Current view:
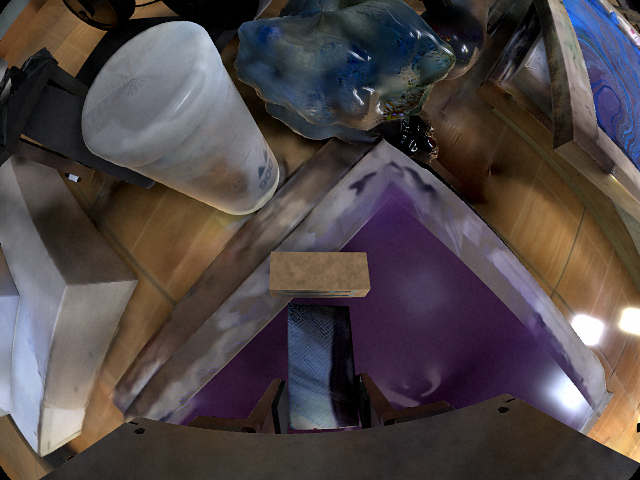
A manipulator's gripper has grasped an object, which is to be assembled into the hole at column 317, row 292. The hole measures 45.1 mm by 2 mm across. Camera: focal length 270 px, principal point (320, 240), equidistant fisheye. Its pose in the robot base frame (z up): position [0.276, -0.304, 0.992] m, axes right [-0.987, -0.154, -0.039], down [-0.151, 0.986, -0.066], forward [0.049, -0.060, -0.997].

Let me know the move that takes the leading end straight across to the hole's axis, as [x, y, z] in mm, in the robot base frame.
[1.1, -7.6, 15.2]
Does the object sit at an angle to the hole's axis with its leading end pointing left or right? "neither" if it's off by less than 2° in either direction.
neither
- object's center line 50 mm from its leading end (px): (322, 371)
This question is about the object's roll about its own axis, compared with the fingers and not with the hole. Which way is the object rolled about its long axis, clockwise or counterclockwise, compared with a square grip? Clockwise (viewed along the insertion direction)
clockwise
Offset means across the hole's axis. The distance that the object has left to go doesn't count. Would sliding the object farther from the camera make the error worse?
Yes
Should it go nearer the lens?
Yes
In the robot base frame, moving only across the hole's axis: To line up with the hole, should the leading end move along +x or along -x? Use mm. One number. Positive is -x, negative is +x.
-1.1
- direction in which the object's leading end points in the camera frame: [-0.05, -0.71, 0.70]
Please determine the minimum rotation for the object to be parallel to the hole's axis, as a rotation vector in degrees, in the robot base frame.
[-14, -2, -1]
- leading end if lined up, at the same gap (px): (317, 296)
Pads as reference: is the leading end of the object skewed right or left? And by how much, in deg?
right, 1°
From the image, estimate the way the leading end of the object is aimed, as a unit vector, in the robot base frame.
[0.19, -0.74, -0.65]
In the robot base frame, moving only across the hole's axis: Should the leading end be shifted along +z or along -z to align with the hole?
+z
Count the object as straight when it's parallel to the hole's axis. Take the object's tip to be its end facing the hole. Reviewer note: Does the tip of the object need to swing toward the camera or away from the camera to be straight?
The tip needs to swing 14° toward the camera.
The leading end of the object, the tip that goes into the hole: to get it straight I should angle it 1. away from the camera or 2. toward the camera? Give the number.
2
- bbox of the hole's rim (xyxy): [283, 291, 350, 292]
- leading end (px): (318, 304)
